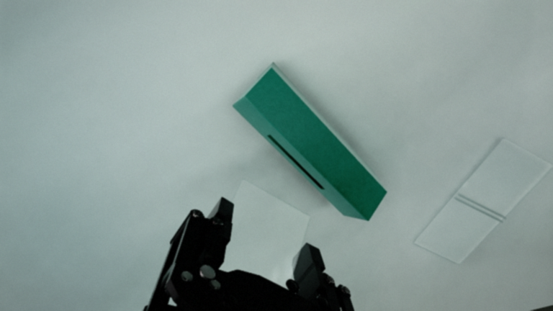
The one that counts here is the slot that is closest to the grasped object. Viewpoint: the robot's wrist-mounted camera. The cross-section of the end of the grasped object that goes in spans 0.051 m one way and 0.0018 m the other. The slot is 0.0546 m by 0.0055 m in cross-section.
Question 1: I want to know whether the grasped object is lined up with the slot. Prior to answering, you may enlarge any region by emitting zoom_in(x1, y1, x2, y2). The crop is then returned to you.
zoom_in(150, 71, 390, 311)
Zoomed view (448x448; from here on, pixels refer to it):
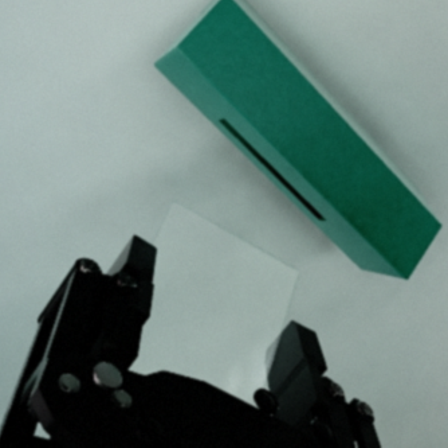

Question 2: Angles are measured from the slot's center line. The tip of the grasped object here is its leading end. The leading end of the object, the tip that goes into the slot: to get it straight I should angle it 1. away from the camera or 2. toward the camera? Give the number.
2

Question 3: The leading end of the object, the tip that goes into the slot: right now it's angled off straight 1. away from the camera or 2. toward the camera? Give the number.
1

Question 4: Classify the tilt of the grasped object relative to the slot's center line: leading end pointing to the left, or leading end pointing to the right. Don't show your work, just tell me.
Left

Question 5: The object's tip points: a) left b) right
a

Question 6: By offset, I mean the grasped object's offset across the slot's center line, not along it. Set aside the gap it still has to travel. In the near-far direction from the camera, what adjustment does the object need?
Move it farther from the camera.

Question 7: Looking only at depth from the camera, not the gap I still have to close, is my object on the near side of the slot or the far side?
It's on the near side.

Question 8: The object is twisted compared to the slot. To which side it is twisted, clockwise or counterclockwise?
Counterclockwise

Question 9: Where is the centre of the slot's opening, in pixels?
(274, 171)

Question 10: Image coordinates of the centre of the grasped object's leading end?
(238, 236)

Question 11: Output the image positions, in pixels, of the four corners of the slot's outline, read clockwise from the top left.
(218, 120), (224, 118), (327, 221), (319, 220)

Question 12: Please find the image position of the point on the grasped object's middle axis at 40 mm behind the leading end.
(194, 353)

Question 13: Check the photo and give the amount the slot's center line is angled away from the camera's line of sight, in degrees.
71.2°

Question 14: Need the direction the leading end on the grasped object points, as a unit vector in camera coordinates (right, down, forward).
[0.33, -0.79, 0.51]

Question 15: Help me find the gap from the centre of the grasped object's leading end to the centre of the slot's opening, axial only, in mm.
28.0 mm

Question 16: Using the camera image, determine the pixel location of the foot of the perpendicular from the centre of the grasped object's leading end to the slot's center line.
(226, 232)

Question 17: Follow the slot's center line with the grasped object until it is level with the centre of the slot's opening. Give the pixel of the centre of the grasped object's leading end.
(287, 173)

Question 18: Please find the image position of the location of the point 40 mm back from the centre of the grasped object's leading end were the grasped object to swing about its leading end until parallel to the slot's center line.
(161, 336)
